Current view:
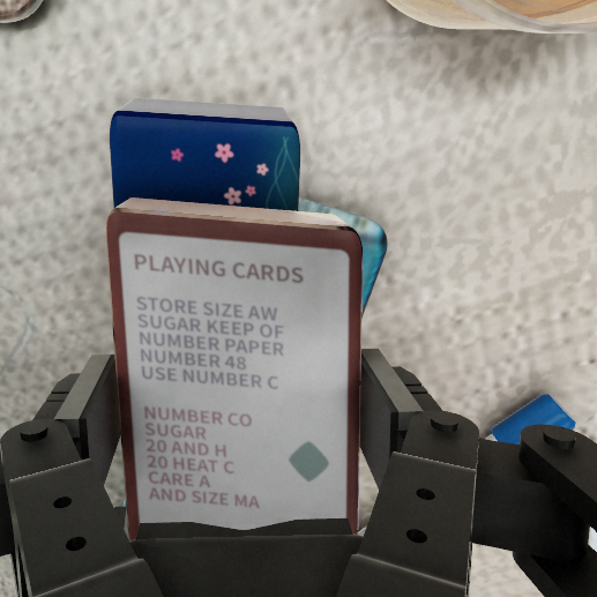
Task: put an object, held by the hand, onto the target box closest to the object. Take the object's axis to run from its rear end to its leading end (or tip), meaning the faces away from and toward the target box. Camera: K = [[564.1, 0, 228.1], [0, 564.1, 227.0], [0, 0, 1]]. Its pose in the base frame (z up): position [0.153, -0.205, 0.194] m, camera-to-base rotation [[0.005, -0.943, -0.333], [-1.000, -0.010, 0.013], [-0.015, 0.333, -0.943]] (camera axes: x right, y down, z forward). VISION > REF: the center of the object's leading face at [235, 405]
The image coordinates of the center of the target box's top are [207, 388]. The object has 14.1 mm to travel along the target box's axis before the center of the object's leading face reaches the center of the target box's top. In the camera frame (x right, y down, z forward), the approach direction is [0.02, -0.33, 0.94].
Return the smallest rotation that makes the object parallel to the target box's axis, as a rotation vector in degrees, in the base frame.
[-1, -10, 0]

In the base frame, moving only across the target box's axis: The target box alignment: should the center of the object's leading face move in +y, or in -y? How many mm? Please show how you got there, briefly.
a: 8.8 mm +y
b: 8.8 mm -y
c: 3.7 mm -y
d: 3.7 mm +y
Move right ≈ -8.6 mm, along [-0.04, -1.00, 0.00]
Move away from the camera ≈ 5.0 mm, along [-1.00, 0.04, 0.00]
y: -8.6 × -1.0 + 5.0 × 0.04 = 8.8 mm
Final answer: a

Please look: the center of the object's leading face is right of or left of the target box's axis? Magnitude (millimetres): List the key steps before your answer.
Leading end at [235, 405], target box at [207, 388]
Gap along the axis ≈ 14.1 mm
Pushed straight on, it lands at [235, 376]
Its miss has a component of 27.2 px right
Scale that way ≈ 3.17 px/mm
Offset = 27.2 / 3.17 = 8.6 mm
Final answer: 8.6 mm right

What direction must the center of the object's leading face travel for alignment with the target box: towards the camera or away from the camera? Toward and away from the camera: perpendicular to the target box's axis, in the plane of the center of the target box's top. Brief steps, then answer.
Leading end at [235, 405], target box at [207, 388]
Gap along the axis ≈ 14.1 mm
Pushed straight on, it lands at [235, 376]
Its miss has a component of 13.4 px towards the camera
Scale that way ≈ 2.7 px/mm
Offset = 13.4 / 2.7 = 5.0 mm
Final answer: Away

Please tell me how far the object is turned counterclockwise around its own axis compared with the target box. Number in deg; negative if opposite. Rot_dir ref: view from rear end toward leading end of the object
1

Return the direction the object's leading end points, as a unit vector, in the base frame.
[-0.18, 0.02, -0.98]

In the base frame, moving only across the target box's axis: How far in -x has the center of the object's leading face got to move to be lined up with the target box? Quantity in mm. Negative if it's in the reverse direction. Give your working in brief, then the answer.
Move right ≈ -8.6 mm, along [-0.04, -1.00, 0.00]
Move away from the camera ≈ 5.0 mm, along [-1.00, 0.04, 0.00]
x: -8.6 × -0.04 + 5.0 × -1.0 = -4.7 mm
Final answer: 4.7

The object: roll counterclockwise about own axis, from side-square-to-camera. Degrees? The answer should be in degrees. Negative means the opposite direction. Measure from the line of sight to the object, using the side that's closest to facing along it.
-1

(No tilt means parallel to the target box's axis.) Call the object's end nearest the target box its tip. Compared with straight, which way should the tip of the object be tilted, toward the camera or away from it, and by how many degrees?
Toward the camera, 10°
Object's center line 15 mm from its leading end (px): [236, 431]
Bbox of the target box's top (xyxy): [108, 118, 297, 585]
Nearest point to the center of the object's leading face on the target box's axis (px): [205, 417]
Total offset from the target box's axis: 9.9 mm
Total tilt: 10°
